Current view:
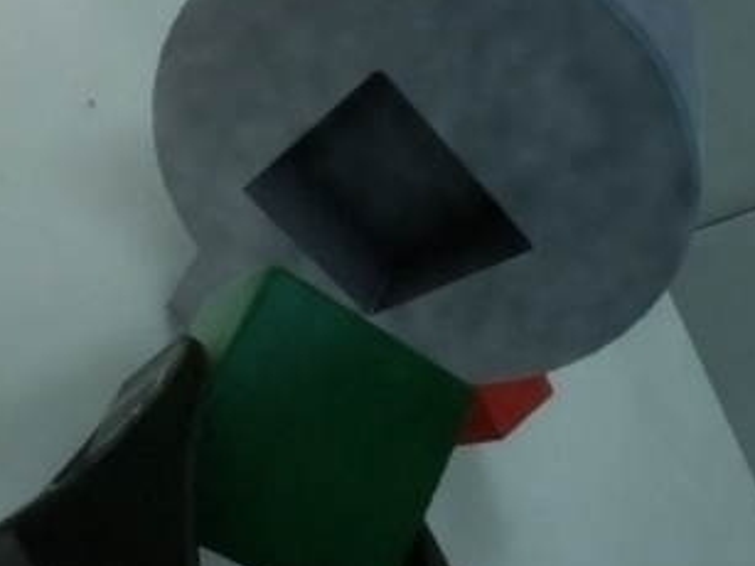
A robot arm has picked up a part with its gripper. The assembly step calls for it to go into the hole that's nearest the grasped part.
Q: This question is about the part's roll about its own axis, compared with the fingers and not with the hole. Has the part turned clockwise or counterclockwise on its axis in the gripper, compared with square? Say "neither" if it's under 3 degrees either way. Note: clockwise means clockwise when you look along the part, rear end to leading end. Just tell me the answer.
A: counterclockwise
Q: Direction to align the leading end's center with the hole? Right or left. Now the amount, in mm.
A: 3.7 mm left
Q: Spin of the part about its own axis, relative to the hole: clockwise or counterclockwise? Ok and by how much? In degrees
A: 5 degrees counterclockwise
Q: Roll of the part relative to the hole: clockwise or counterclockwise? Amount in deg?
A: 5 degrees counterclockwise
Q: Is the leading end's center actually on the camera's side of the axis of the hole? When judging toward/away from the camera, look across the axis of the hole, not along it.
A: no
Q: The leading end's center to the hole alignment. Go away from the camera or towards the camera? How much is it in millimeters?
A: 9.1 mm towards
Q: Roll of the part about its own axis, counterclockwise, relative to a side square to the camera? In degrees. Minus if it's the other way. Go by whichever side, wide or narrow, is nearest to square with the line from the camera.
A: -21
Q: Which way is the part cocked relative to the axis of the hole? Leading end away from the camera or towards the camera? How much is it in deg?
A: 22 degrees towards
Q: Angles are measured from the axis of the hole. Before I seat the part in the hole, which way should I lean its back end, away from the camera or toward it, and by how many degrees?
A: Toward the camera, by 22 degrees.
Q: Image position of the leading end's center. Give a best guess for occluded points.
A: (327, 333)
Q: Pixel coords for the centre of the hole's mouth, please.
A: (373, 216)
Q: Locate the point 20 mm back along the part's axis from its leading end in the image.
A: (289, 412)
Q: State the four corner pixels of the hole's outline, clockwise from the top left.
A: (241, 190), (379, 67), (536, 248), (370, 317)
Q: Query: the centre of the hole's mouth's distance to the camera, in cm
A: 14.9 cm
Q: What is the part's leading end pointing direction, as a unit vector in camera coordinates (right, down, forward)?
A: [0.46, -0.87, 0.20]
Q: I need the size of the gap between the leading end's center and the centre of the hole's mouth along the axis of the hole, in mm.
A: 31.2
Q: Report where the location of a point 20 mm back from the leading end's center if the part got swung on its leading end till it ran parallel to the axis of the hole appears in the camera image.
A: (291, 402)
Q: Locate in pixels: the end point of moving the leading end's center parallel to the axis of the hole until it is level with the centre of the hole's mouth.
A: (373, 246)
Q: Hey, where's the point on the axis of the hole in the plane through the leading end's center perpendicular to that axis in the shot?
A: (325, 304)
